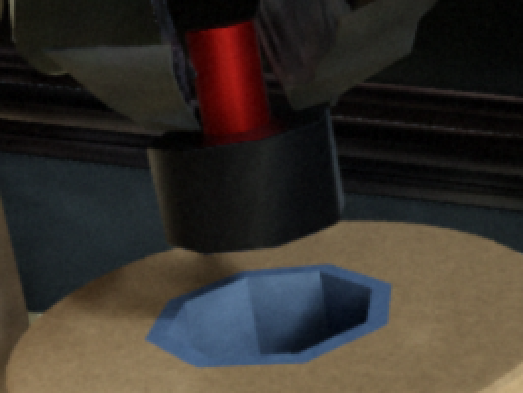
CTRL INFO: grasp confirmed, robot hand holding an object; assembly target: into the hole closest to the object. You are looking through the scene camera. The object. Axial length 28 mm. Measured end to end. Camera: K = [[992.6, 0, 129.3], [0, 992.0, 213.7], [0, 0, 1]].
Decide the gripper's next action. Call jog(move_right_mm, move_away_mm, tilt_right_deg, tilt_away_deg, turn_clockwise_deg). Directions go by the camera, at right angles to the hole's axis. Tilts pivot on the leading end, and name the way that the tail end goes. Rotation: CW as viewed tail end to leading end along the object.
jog(-0.2, -1.6, 1, -2, 0)
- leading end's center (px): (256, 224)
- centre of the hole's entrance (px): (269, 311)
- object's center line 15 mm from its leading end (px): (237, 121)
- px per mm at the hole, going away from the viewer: 2.7
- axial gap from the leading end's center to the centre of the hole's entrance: 13 mm
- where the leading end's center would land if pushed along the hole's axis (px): (270, 306)
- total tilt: 3°
